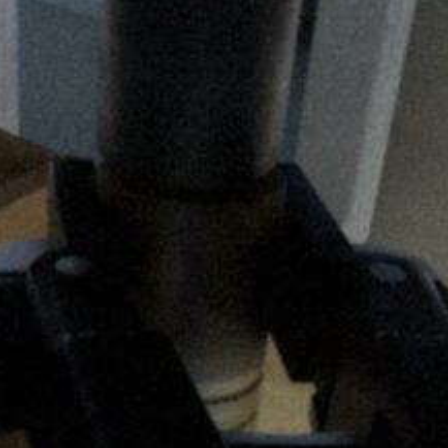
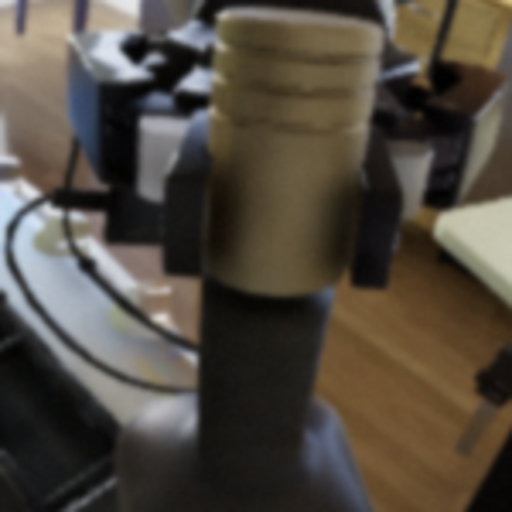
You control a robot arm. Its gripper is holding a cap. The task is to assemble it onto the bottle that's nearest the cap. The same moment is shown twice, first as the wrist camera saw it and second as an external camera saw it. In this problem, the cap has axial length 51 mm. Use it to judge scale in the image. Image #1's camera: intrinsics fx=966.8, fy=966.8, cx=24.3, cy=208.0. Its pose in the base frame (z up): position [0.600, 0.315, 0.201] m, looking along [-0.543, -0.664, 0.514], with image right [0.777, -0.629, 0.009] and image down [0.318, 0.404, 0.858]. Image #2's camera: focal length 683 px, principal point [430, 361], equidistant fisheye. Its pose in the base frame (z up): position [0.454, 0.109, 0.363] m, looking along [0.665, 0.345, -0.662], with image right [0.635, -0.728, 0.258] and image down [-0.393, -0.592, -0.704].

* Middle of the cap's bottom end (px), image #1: [190, 171]
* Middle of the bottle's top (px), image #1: [187, 144]
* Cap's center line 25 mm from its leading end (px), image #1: [176, 312]
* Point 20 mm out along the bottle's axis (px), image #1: [177, 249]
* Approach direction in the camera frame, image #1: [-0.01, -0.86, -0.51]
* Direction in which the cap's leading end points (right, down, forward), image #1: [0.04, -0.94, -0.33]
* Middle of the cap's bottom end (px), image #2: [275, 263]
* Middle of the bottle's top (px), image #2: [268, 281]
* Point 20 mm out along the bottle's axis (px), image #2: [280, 202]
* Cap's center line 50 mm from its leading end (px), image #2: [301, 22]
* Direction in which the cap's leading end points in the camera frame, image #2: [-0.17, 0.83, 0.53]
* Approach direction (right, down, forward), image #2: [-0.26, 0.70, 0.66]
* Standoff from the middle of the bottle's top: 4.7 mm
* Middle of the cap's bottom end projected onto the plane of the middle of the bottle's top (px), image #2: [272, 280]
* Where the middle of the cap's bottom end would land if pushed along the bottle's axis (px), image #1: [193, 145]

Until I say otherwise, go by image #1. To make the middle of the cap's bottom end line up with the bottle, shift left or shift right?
Left

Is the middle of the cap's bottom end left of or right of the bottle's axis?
Right

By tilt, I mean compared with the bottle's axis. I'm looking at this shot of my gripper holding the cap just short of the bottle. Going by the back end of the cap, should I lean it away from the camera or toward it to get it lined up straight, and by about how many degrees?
Away from the camera, 12°

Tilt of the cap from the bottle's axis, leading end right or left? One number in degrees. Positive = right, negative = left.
+1

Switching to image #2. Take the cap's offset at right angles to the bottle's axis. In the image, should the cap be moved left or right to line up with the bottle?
Left
